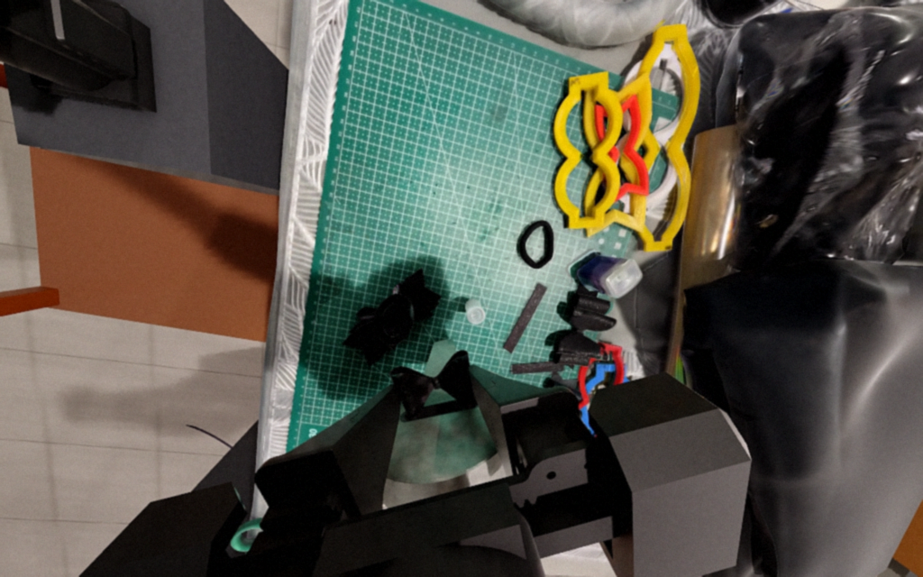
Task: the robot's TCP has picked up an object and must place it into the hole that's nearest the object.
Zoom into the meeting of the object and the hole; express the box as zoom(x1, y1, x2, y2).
zoom(390, 330, 540, 480)
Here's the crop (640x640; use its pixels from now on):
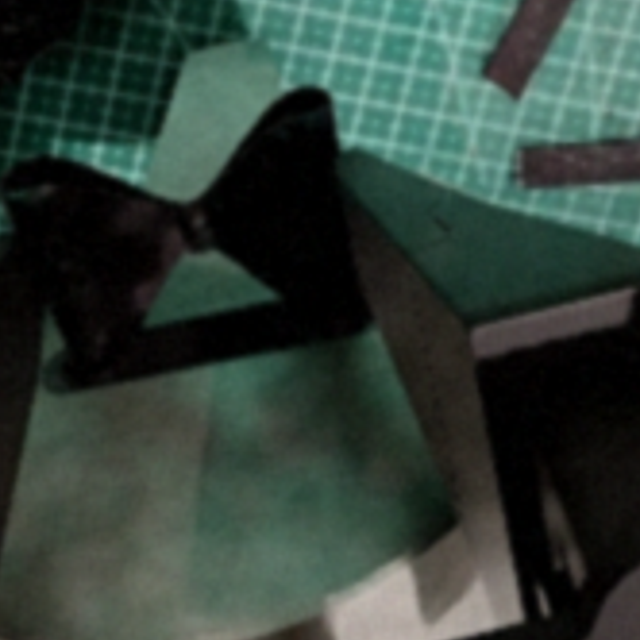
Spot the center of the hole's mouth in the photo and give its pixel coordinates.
[220, 337]
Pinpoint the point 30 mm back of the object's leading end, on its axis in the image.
[171, 159]
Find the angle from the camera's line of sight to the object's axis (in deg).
50°
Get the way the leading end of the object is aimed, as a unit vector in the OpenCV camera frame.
[0.20, 0.93, 0.30]
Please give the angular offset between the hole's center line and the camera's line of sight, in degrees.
54°
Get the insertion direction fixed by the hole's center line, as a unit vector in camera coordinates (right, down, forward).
[0.19, 0.95, 0.23]
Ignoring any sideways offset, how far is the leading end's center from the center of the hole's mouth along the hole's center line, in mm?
1.5 mm
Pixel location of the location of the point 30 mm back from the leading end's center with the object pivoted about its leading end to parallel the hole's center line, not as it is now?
[173, 151]
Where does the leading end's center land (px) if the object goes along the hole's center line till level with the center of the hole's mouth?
[220, 337]
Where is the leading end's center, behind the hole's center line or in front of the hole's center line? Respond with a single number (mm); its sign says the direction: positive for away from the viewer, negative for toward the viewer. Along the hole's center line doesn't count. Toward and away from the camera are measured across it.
-0.1
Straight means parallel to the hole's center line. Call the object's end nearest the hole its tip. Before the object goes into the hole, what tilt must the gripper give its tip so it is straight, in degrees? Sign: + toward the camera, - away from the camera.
+4°
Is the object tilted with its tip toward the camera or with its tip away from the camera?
It's tilted 4° with its tip away from the camera.
